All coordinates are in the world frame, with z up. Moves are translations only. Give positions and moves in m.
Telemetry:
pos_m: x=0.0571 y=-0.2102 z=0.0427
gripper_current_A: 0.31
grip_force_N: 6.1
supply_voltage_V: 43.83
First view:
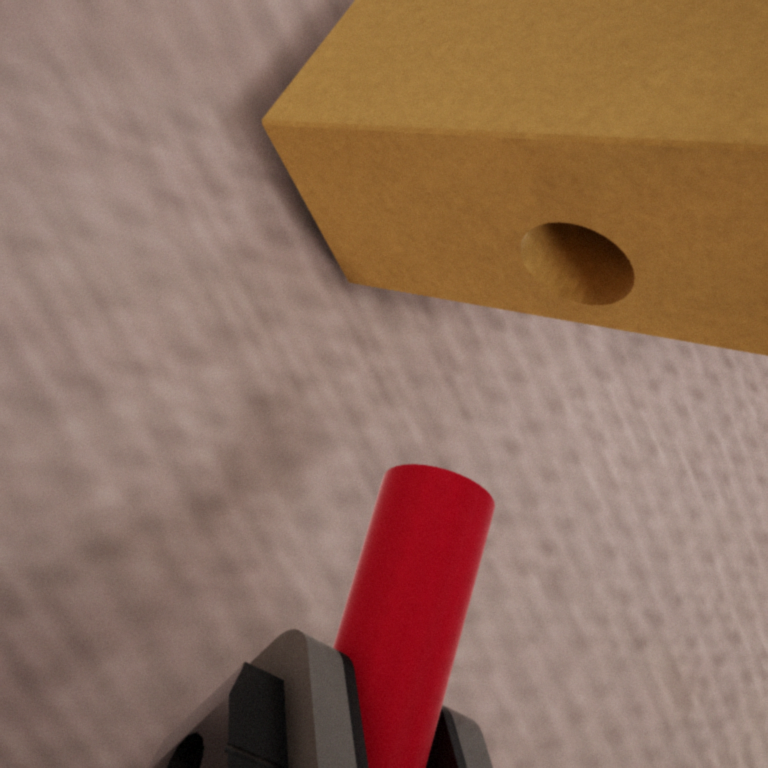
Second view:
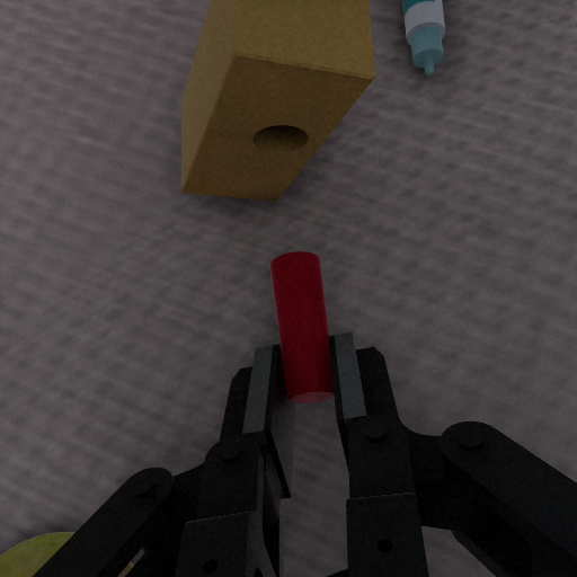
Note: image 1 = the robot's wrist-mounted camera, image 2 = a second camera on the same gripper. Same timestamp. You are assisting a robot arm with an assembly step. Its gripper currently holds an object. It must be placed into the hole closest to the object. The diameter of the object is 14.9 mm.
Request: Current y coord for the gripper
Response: -0.2102
